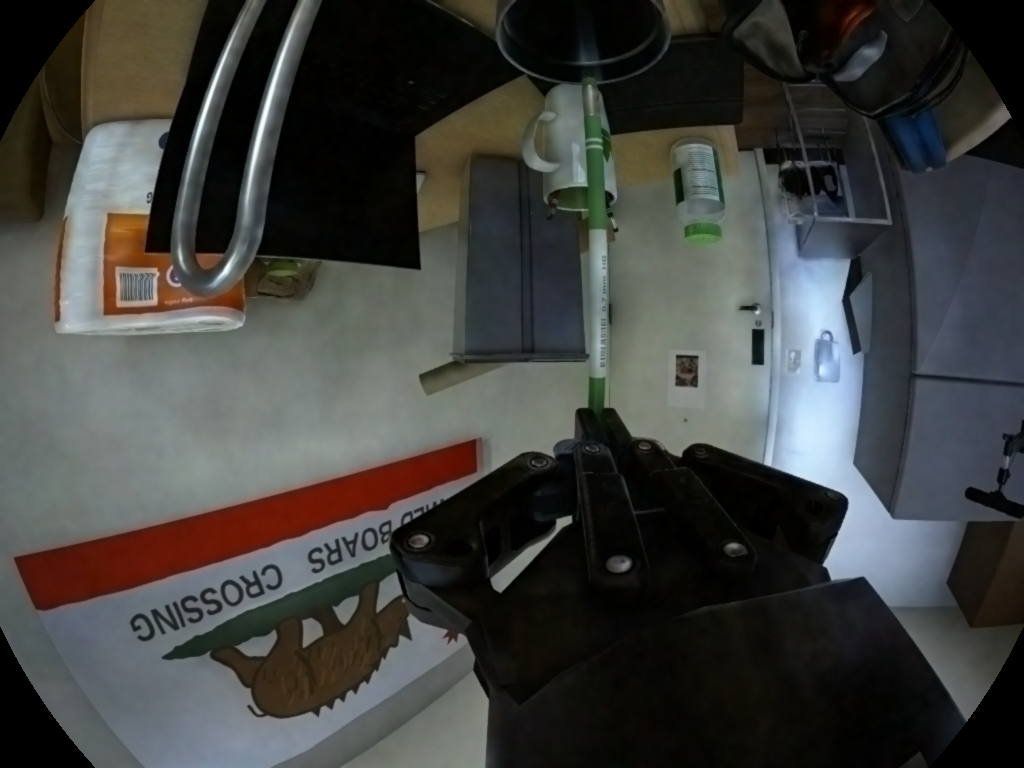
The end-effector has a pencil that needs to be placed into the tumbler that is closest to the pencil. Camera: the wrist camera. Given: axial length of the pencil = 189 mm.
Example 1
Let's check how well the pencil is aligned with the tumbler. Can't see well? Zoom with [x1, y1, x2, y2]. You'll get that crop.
[420, 0, 710, 290]
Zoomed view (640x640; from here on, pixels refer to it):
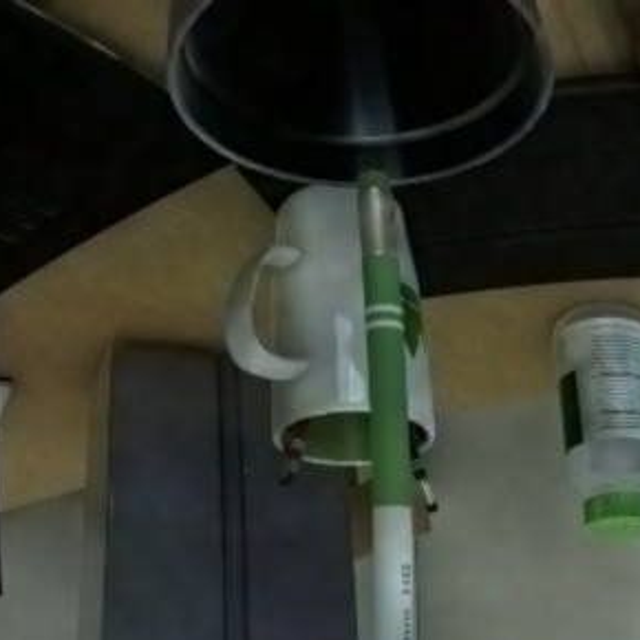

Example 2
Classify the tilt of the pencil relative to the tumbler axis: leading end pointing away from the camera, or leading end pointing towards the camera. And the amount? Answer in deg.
Towards, 10 degrees

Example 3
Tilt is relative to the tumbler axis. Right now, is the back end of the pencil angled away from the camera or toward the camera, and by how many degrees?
Away from the camera, 10 degrees

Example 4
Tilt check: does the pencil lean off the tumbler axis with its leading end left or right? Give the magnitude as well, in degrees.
Right, 1 degree

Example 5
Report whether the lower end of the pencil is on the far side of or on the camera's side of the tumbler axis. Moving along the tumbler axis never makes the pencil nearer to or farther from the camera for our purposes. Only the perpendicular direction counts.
Camera's side

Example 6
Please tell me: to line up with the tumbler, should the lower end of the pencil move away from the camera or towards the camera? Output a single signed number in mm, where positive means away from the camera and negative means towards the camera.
+2
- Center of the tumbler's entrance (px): (362, 84)
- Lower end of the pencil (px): (373, 174)
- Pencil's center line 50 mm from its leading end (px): (388, 411)
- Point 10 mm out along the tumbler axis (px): (366, 116)
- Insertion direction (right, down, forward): [0.00, -0.99, -0.10]
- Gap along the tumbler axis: 28 mm
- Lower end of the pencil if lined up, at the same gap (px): (373, 179)
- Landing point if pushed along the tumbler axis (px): (361, 79)
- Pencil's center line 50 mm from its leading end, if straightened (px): (392, 396)
